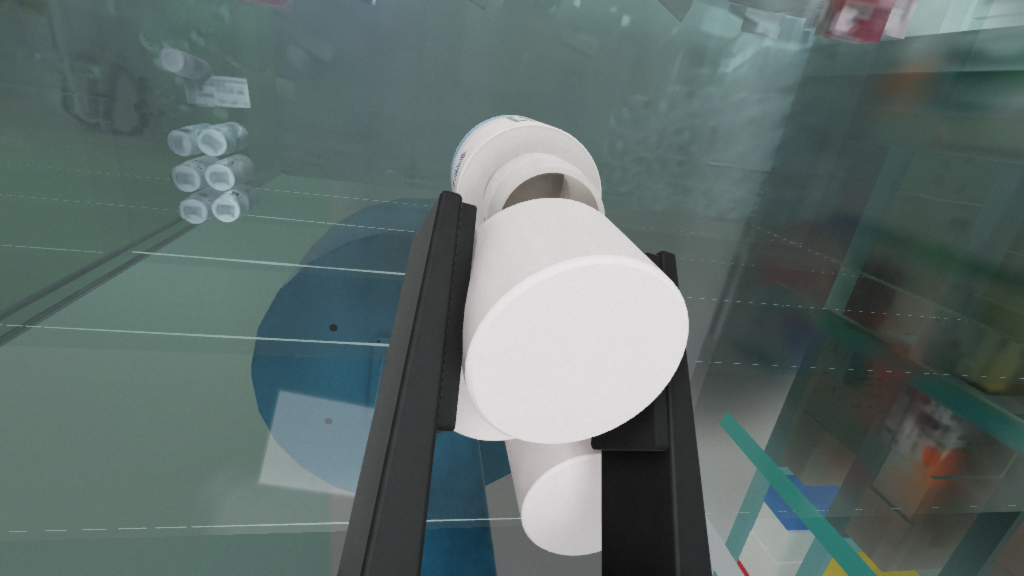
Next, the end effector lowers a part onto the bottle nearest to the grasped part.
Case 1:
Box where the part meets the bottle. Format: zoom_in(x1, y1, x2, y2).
zoom_in(400, 100, 720, 420)
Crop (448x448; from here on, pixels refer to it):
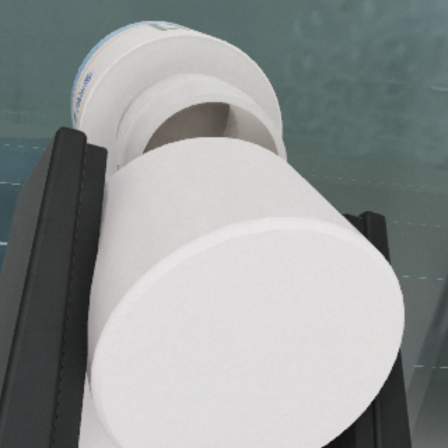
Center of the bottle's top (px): x=210, y=174

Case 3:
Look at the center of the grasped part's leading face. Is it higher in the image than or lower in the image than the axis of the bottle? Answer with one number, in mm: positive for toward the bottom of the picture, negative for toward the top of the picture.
10.9

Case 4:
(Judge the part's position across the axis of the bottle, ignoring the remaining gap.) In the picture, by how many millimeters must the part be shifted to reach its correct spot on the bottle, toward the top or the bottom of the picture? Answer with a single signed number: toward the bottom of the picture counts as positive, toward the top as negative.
-10.9 mm
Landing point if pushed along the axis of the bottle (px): x=184, y=238

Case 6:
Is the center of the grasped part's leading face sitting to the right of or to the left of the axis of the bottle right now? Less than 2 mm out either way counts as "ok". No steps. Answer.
Left

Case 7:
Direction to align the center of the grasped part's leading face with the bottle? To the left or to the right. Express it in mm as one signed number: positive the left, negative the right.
-4.1

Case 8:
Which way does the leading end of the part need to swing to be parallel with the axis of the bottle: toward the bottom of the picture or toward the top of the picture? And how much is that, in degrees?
Down, 7.6°

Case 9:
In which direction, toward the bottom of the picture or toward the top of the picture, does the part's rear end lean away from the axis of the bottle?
Down
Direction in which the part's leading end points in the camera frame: [-0.23, -0.50, 0.84]
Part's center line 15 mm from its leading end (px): x=226, y=315
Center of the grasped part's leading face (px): x=196, y=260
